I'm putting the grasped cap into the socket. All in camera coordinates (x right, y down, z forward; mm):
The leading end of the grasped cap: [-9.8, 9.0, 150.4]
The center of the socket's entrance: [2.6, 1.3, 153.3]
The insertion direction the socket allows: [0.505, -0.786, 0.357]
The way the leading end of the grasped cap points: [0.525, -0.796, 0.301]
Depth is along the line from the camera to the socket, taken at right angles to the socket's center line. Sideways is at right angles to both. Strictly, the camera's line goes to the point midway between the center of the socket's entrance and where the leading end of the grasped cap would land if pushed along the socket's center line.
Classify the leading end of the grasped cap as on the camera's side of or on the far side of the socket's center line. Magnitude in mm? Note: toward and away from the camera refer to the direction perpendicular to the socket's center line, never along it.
2.0 mm to the far side
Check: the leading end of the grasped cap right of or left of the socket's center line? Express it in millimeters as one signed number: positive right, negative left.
-6.3
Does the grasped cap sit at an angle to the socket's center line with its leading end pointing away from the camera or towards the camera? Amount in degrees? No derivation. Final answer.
3 deg towards
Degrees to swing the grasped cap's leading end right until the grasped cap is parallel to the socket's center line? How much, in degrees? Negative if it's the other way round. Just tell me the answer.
-1
